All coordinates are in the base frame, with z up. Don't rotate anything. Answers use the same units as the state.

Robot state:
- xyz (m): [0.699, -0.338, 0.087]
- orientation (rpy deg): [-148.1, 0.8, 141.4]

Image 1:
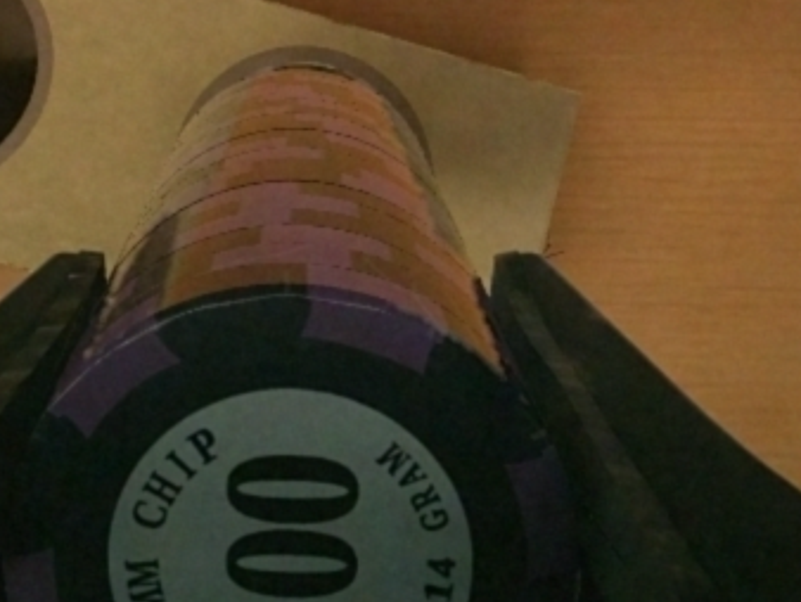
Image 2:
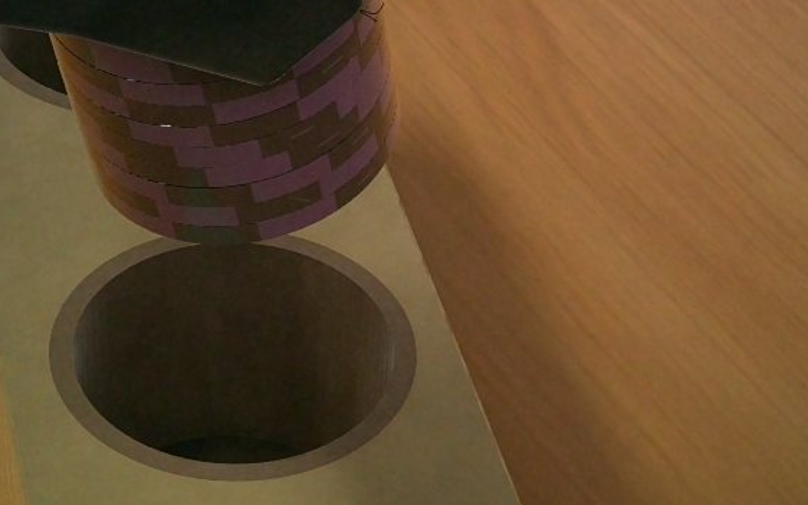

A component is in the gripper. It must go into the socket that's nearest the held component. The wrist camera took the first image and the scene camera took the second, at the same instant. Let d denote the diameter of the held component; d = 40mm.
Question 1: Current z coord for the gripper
0.087 m
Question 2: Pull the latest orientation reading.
[-148.1, 0.8, 141.4]
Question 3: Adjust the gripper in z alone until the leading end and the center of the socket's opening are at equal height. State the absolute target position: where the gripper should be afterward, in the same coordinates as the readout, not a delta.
[0.699, -0.338, 0.049]
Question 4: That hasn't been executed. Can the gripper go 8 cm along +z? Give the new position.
[0.699, -0.338, 0.167]
